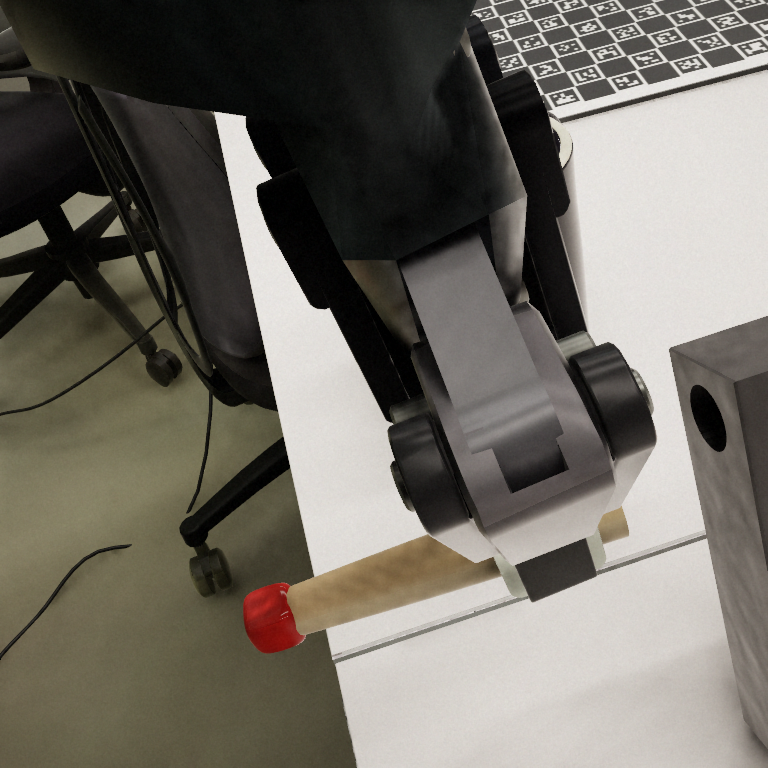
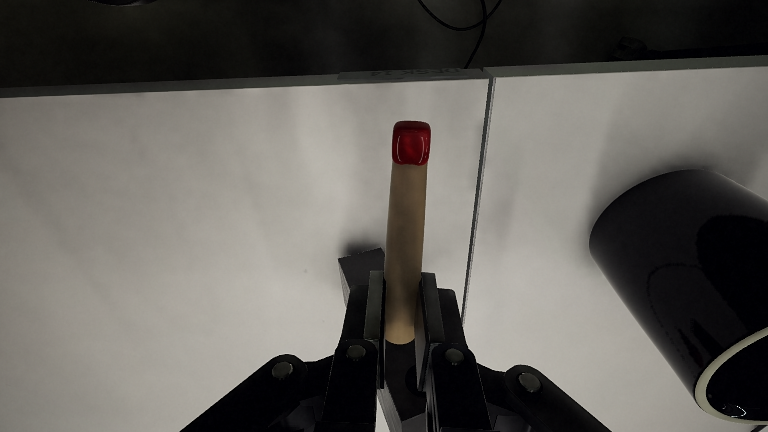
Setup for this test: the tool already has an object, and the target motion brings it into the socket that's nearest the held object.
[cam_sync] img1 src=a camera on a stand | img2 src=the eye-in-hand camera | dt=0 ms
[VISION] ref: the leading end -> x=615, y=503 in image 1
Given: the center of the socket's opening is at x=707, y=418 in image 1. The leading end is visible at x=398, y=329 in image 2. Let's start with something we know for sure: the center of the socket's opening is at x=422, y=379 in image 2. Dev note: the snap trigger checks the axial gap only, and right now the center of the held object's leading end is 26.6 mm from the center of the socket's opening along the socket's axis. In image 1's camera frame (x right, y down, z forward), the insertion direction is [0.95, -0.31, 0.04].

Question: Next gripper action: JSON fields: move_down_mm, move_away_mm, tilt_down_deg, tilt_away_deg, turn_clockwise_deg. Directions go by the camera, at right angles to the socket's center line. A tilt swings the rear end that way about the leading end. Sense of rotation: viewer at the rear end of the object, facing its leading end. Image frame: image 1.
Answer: {"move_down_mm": -11.1, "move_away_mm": 2.3, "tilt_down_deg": 0, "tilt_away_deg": -6, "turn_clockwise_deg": 0}
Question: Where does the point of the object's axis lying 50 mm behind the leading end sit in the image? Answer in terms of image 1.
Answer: x=396, y=577
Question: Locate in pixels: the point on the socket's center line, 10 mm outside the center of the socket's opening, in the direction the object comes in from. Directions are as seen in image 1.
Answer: x=665, y=432
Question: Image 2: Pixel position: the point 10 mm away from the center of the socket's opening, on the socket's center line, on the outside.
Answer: x=423, y=366
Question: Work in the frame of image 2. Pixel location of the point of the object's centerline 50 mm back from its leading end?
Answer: x=405, y=224
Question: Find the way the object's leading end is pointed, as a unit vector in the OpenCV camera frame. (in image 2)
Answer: [-0.03, 0.88, 0.48]
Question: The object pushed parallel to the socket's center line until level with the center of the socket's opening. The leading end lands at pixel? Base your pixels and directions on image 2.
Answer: x=399, y=368
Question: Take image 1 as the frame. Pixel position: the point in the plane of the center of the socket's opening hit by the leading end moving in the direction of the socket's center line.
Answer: x=731, y=465
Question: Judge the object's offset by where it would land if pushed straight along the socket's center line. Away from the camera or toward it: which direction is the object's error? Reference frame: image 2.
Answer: Away from the camera.
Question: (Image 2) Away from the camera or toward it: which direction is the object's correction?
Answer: Toward the camera.
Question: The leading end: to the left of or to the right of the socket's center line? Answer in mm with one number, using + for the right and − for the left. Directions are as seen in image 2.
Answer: -10.1
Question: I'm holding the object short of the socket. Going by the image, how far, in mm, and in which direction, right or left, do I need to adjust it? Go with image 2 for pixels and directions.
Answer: 10.1 mm, right
